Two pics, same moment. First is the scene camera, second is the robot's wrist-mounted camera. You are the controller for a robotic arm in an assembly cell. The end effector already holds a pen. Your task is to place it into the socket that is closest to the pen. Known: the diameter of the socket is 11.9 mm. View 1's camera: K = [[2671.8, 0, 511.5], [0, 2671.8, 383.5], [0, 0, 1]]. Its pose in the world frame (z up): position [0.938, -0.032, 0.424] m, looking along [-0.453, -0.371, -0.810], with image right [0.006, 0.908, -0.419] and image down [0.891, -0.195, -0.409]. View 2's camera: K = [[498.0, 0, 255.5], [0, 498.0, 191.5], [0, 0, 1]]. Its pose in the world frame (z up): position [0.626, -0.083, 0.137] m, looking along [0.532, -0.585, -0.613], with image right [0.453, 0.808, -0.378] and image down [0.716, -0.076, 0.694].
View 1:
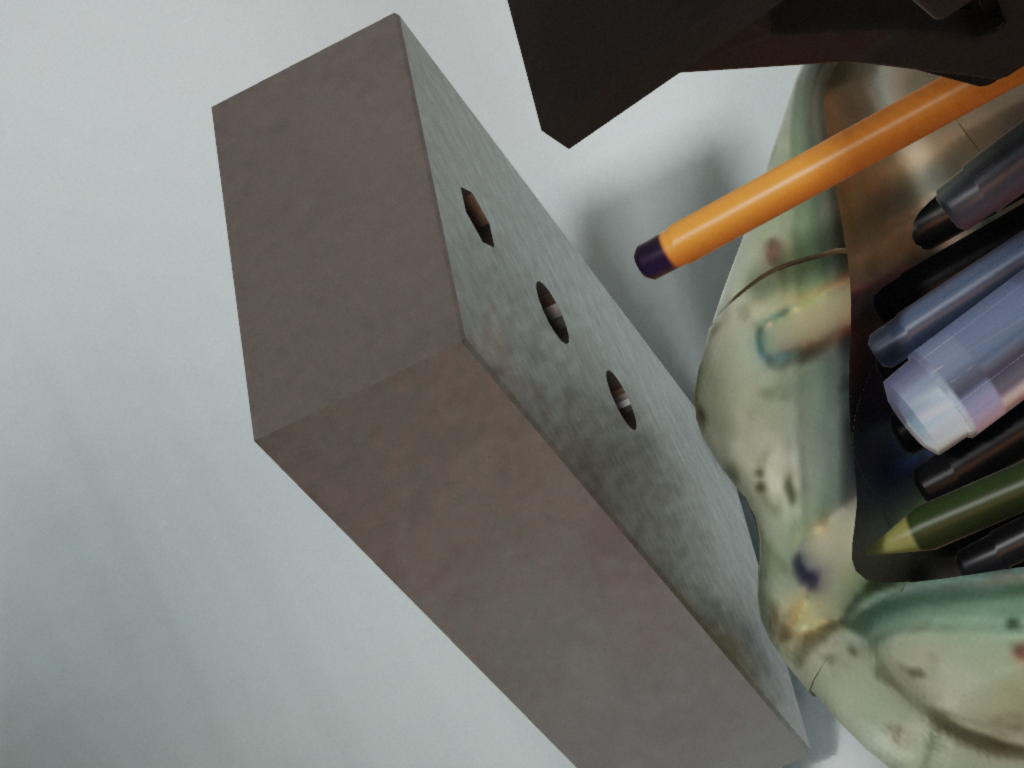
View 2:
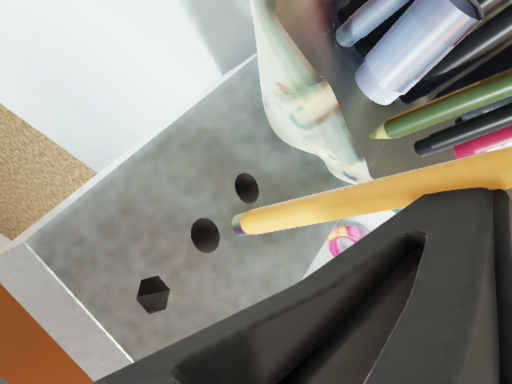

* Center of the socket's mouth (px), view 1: [552, 312]
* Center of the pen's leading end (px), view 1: [640, 265]
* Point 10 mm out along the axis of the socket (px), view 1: [603, 288]
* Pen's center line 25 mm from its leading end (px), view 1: [766, 197]
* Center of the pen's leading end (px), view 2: [237, 225]
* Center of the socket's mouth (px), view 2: [205, 235]
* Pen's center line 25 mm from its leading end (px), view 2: [293, 213]
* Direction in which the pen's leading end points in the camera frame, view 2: [-0.63, 0.18, 0.76]
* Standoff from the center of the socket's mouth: 18 mm
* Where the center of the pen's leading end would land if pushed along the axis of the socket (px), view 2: [203, 236]
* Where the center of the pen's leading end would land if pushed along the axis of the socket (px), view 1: [550, 309]
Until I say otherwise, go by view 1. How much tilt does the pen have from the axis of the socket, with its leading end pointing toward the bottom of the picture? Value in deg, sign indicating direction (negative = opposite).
3
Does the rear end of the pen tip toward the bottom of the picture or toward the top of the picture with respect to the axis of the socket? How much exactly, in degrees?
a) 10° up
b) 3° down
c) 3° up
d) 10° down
c
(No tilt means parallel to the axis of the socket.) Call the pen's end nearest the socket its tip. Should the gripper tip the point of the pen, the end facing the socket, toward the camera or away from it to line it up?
Toward the camera
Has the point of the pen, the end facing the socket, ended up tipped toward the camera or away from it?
Away from it
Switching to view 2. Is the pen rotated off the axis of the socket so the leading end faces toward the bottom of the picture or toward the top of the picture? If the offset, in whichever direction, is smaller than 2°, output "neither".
Up
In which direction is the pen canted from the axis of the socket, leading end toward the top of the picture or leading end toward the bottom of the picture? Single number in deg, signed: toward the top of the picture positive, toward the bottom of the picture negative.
4
